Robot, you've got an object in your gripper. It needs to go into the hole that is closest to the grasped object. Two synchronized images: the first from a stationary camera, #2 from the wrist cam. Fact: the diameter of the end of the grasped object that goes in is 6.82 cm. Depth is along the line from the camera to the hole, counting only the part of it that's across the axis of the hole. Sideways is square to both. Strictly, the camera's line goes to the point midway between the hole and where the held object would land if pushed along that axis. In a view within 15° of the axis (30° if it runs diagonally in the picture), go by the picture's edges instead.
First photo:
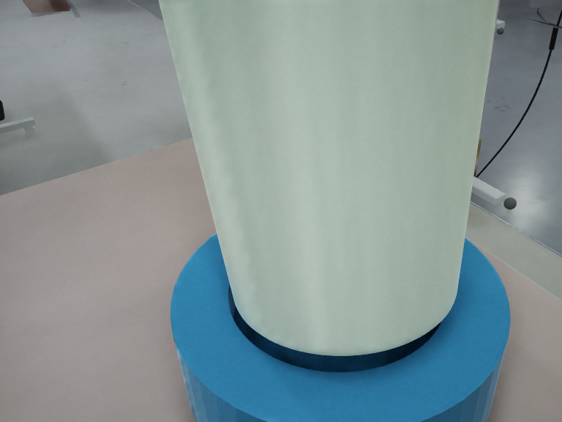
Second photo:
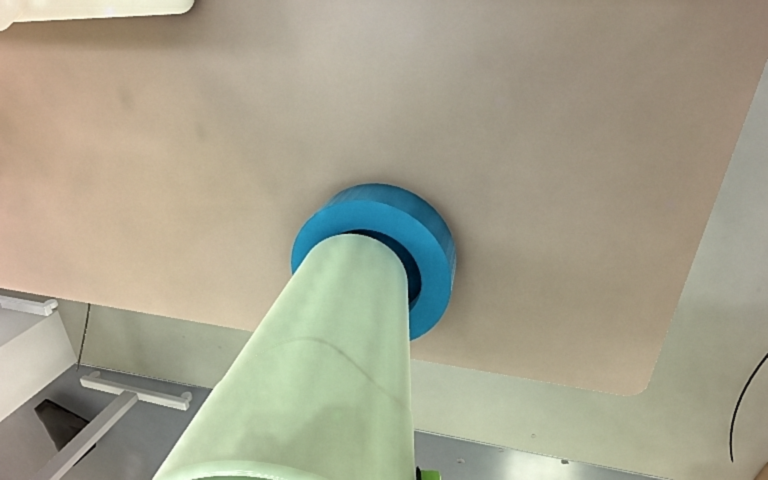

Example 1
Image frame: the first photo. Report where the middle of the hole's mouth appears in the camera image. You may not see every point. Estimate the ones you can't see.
(335,285)
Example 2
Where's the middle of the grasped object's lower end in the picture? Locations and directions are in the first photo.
(343,285)
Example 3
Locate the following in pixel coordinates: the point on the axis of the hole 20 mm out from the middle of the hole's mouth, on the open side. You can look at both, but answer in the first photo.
(335,236)
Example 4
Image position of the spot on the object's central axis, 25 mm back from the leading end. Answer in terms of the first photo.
(338,212)
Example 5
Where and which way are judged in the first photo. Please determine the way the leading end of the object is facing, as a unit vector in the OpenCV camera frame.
[0.11, 0.89, 0.44]
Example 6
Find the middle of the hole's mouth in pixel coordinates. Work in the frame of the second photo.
(367,278)
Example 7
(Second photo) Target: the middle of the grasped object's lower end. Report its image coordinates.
(354,279)
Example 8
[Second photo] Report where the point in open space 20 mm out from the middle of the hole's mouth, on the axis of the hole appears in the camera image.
(358,295)
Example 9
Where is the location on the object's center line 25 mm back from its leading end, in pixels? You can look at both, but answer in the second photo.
(347,303)
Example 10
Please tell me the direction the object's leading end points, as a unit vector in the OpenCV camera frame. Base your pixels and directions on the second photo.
[0.09, -0.46, 0.89]
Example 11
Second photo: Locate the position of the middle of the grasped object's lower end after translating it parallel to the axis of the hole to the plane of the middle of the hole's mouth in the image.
(357,274)
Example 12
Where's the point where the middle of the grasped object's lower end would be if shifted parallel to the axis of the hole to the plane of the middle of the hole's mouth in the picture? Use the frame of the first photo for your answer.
(343,300)
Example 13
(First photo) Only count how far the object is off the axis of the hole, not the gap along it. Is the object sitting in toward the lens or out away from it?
in
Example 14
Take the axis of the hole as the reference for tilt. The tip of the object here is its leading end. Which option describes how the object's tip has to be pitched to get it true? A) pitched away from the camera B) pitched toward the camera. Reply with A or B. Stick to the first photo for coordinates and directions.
A
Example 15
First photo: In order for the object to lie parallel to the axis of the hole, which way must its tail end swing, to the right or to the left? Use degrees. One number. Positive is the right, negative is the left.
+3
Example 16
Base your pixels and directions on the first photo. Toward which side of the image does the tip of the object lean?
Right
